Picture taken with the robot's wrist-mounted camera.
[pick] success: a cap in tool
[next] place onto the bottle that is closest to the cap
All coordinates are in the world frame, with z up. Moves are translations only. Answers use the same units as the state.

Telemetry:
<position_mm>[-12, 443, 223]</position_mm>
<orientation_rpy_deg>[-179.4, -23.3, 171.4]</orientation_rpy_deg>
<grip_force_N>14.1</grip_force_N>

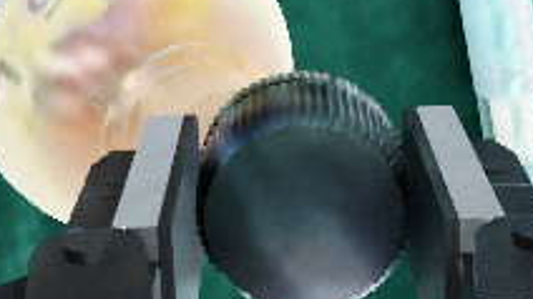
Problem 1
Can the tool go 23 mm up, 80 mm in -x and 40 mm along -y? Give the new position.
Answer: [-92, 403, 246]

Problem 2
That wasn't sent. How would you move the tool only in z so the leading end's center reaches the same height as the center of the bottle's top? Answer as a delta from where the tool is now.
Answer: [0, 0, -9]
